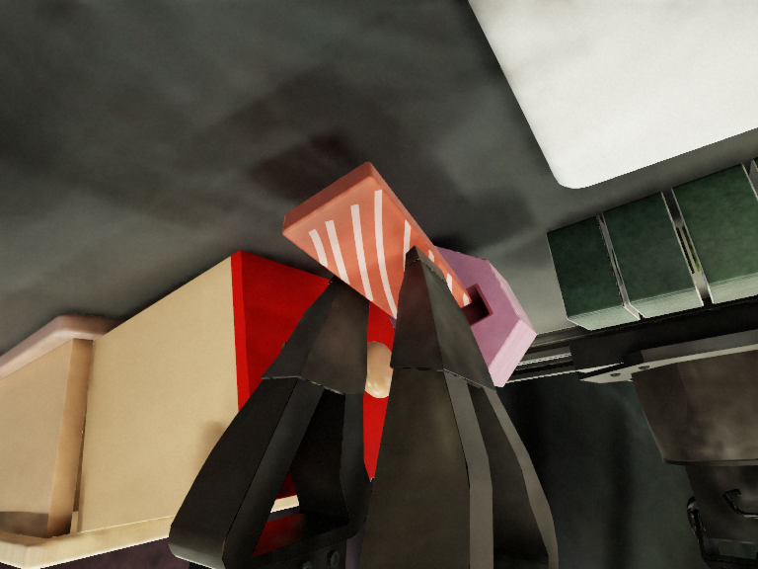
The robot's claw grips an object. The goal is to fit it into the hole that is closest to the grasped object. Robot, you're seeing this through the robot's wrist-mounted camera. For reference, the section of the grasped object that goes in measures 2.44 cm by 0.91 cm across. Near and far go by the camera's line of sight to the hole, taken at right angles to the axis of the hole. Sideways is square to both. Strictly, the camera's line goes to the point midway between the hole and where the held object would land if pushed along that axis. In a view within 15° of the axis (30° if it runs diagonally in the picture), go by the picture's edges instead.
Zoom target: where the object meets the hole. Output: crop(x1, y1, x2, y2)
crop(240, 150, 520, 430)
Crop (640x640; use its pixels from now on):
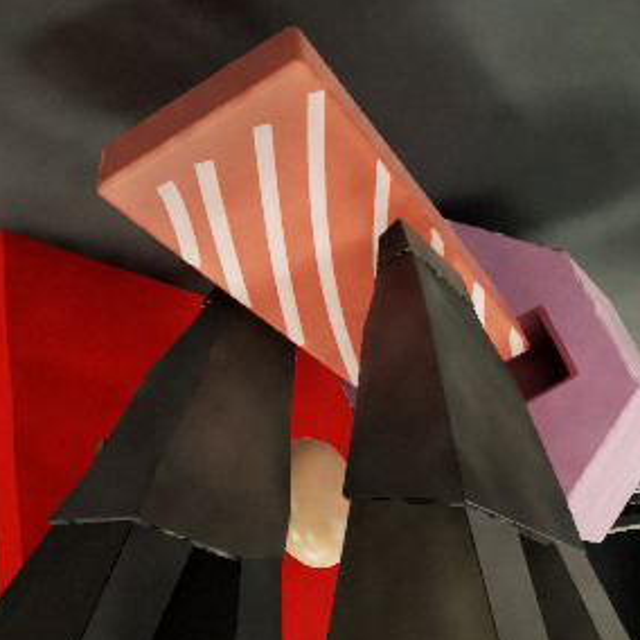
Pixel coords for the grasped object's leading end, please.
[453, 361]
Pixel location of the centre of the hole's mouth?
[478, 384]
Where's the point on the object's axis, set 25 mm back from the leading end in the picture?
[395, 305]
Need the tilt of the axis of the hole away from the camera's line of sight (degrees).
22 deg
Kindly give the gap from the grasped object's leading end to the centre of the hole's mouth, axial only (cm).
0.13 cm
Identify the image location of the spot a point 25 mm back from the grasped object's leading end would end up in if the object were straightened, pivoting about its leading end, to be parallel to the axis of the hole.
[388, 325]
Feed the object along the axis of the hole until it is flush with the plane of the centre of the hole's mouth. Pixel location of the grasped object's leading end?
[456, 363]
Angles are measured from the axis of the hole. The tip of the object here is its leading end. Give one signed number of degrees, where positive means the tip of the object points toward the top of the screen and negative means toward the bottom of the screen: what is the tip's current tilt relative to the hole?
-7
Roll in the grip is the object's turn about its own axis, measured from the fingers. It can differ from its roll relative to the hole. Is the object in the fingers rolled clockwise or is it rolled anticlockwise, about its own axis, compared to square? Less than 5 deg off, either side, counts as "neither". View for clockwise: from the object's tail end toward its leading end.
Anticlockwise
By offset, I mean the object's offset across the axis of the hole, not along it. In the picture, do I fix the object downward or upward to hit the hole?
Fix it downward in the picture.
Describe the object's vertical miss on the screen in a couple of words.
Too far up
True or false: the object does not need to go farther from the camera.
True
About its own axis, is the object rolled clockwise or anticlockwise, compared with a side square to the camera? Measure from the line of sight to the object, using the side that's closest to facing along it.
Clockwise
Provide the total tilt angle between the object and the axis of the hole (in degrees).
7 deg
